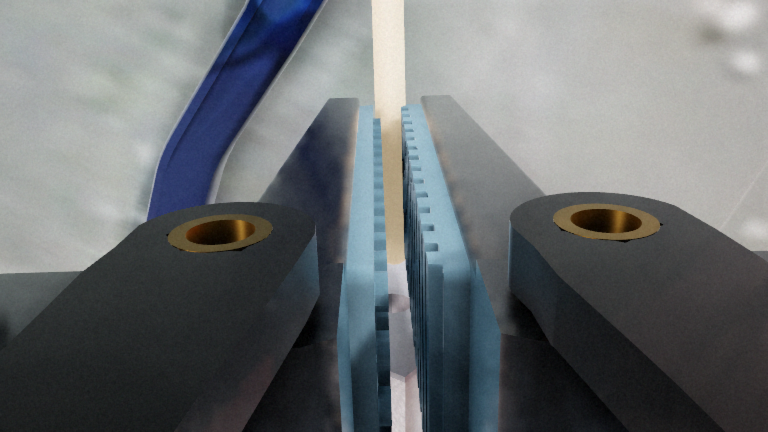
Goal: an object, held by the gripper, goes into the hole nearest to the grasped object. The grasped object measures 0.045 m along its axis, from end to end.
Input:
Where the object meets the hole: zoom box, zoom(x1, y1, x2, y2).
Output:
zoom(250, 90, 570, 410)
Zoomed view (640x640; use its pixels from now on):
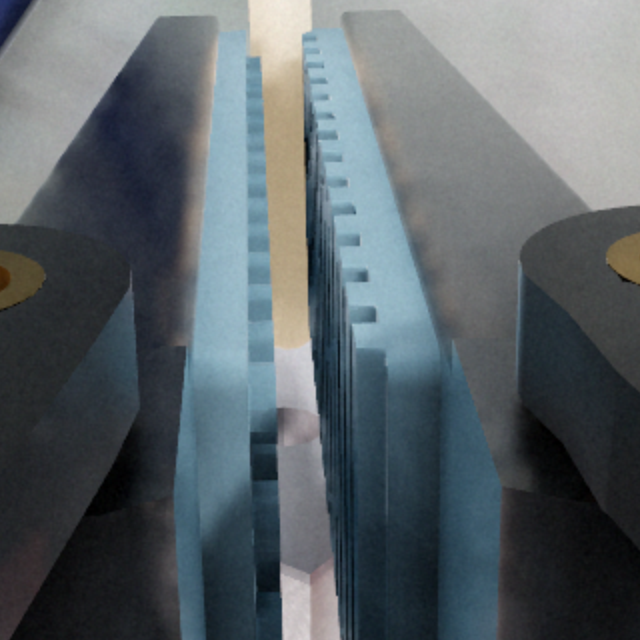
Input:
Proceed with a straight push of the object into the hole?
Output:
No. Swing the object's back end 4° toward the viewer, pivoting on its leading end. Move the object 2.7 mm away from the viewer. Then push it straight in.
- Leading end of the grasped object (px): [288, 343]
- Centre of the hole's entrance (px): [284, 426]
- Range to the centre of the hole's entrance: 12.2 cm
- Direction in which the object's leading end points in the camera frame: [0.03, 0.95, 0.30]
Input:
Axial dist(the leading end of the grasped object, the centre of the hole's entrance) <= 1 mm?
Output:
No
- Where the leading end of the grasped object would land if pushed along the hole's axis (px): [289, 442]
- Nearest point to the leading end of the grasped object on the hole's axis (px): [283, 328]
